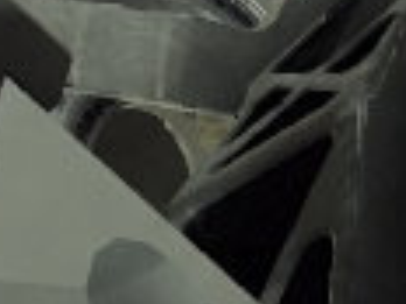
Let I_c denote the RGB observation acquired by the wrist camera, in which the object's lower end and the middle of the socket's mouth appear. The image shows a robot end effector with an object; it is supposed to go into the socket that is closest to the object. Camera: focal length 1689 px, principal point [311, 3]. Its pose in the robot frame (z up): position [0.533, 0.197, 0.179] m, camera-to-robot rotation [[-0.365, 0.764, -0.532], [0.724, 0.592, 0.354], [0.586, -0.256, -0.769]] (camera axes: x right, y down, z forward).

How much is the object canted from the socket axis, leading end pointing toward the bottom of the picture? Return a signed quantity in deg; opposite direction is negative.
-8

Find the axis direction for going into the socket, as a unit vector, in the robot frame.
[0.00, 0.00, -1.00]

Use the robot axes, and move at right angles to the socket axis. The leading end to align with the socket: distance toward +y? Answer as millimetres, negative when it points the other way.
+2

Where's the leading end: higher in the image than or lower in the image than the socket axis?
Higher

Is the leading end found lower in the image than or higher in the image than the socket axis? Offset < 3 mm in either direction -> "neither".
neither

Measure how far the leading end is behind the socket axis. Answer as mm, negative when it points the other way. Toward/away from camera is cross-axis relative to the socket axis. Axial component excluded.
0

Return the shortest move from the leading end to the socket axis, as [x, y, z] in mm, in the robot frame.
[1.3, 1.9, 0.0]

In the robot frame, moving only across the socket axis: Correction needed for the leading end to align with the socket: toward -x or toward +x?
+x

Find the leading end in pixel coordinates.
[220, 123]

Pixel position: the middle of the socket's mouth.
[154, 171]

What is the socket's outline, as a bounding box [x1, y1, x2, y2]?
[91, 100, 215, 242]

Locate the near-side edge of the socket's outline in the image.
[95, 192]

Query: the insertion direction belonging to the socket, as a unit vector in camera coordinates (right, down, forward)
[-0.59, 0.26, 0.77]

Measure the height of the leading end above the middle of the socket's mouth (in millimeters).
14 mm

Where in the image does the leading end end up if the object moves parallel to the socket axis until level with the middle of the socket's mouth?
[146, 151]
